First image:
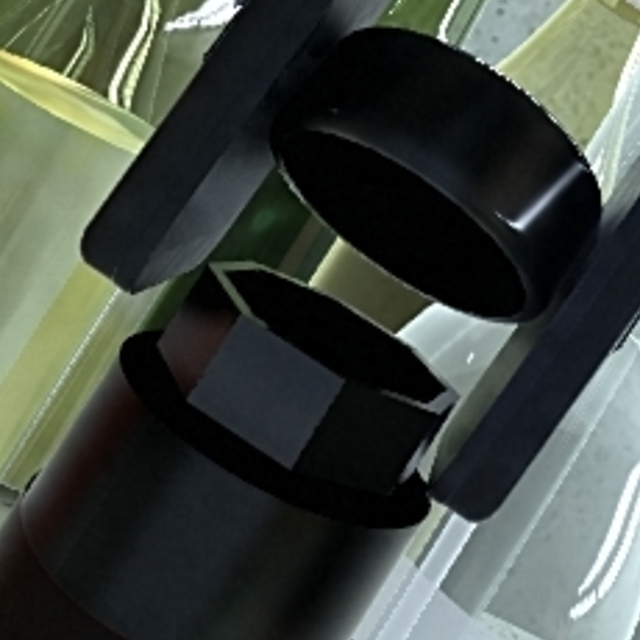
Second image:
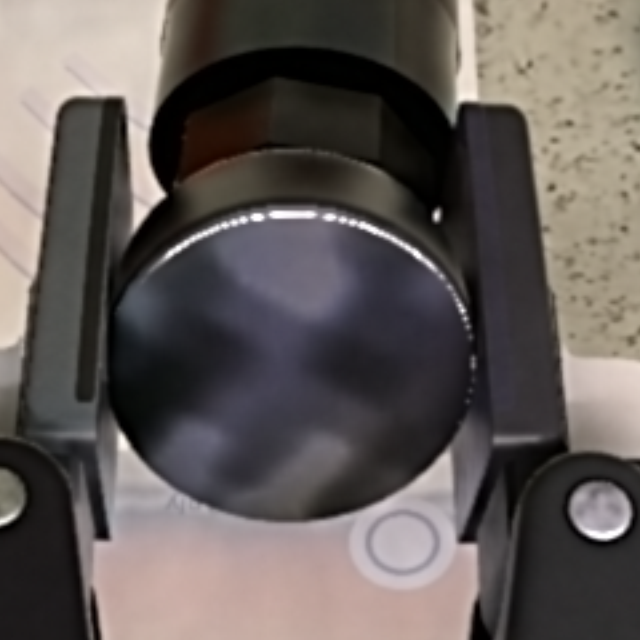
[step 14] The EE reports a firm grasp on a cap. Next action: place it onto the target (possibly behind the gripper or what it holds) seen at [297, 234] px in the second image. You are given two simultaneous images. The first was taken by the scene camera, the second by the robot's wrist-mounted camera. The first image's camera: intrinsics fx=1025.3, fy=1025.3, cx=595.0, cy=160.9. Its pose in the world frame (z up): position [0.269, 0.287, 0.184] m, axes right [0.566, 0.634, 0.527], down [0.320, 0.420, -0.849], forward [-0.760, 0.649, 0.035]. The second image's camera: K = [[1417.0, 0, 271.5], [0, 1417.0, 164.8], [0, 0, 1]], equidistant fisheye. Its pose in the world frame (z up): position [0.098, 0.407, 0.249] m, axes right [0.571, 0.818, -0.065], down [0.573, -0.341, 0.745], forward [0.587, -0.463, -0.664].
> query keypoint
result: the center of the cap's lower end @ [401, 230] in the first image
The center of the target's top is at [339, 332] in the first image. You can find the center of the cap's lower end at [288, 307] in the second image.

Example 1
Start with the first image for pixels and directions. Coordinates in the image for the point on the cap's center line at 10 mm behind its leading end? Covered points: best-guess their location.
[457, 155]

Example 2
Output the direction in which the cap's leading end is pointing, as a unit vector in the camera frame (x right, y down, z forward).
[-0.48, 0.74, -0.47]

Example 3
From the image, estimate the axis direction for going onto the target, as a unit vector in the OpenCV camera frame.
[-0.53, 0.85, -0.03]

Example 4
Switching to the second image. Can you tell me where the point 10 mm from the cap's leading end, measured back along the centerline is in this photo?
[290, 362]

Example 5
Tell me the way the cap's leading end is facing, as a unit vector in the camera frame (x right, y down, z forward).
[-0.01, -0.38, 0.92]

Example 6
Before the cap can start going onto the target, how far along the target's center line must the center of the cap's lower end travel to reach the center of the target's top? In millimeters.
11.0 mm

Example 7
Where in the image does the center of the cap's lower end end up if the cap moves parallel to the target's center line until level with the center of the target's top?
[295, 216]

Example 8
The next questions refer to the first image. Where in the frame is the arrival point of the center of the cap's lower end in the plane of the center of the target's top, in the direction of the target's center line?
[341, 325]

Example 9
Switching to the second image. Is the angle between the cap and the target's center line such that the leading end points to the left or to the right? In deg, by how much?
left, 3°

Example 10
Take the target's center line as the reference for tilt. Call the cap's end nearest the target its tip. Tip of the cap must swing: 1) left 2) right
2

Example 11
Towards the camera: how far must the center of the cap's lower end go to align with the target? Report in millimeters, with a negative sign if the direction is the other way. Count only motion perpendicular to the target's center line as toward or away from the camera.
-2.8

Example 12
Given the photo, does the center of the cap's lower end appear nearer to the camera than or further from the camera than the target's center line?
nearer

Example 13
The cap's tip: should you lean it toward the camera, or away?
toward

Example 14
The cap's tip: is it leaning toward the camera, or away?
away
